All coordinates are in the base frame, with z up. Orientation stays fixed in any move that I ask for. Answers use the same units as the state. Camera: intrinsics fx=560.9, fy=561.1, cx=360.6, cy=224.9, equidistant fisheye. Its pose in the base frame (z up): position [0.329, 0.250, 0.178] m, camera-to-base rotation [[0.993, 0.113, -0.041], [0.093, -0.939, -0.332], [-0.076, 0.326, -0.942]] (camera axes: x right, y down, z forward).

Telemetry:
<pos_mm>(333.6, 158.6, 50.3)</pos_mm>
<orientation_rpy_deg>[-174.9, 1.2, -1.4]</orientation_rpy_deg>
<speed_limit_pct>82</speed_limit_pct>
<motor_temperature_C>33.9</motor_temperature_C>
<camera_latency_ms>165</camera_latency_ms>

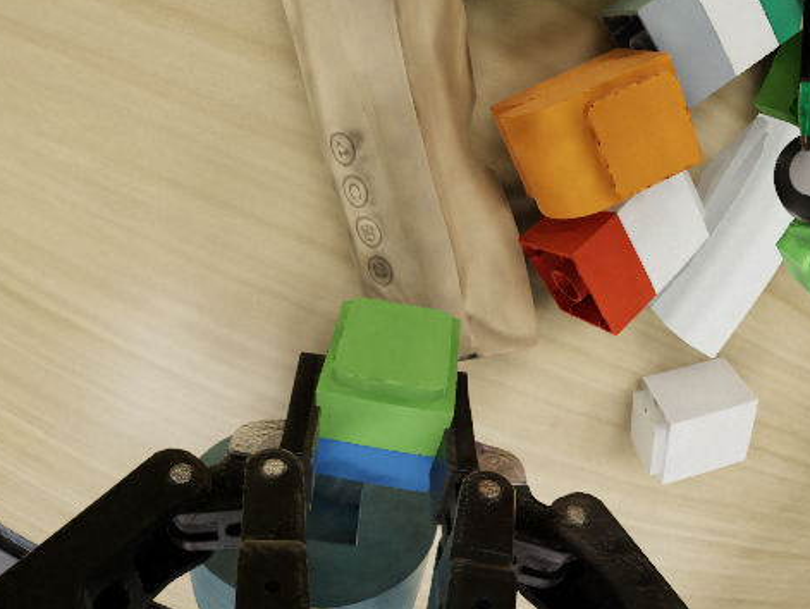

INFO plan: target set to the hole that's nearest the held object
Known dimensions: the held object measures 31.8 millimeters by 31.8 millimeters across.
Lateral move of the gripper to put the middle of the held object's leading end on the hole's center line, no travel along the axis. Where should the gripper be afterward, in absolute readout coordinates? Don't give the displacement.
(314.5, 158.6, 57.5)
